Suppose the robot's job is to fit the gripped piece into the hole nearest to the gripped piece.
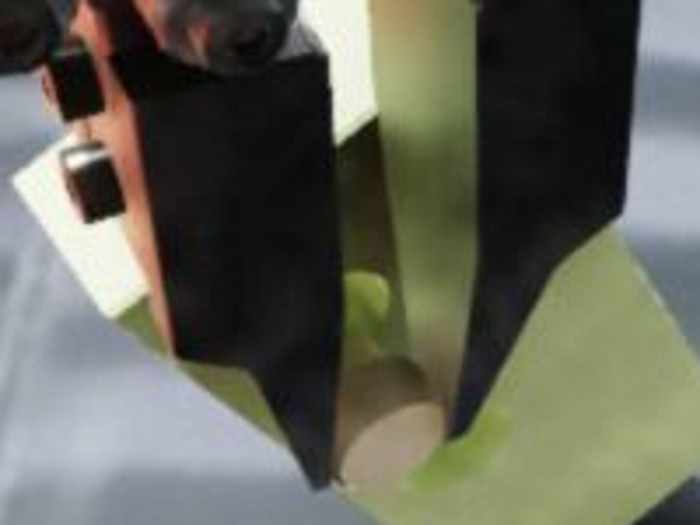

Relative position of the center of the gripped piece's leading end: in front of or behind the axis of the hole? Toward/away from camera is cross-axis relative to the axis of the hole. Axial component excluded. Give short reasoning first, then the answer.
Leading end at [337, 369], hole at [323, 327]
Gap along the axis ≈ 2.3 mm
Pushed straight in, it lands at [324, 352]
Its miss has a component of 20.9 px away from the viewer
Scale that way ≈ 6.04 px/mm
Offset = 20.9 / 6.04 = 3.5 mm
So: Behind
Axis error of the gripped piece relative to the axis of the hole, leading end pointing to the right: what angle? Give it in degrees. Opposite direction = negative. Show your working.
Leading end at [337, 369]
10 mm back along its center line: [394, 447]
If it were straight, that would be at [395, 448]
The difference has a component of 0.3 px to the left
At about 11.57 px/mm, that's 0.3 / 11.57 = 0.0 mm
Its rear end leans asin(0.0 / 10) = 0° that way
So: 0
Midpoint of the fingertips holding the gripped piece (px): [379, 461]
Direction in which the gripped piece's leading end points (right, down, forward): [-0.60, -0.69, 0.40]
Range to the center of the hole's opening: 18.7 cm
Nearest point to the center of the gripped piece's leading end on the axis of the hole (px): [336, 344]
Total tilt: 1 degree
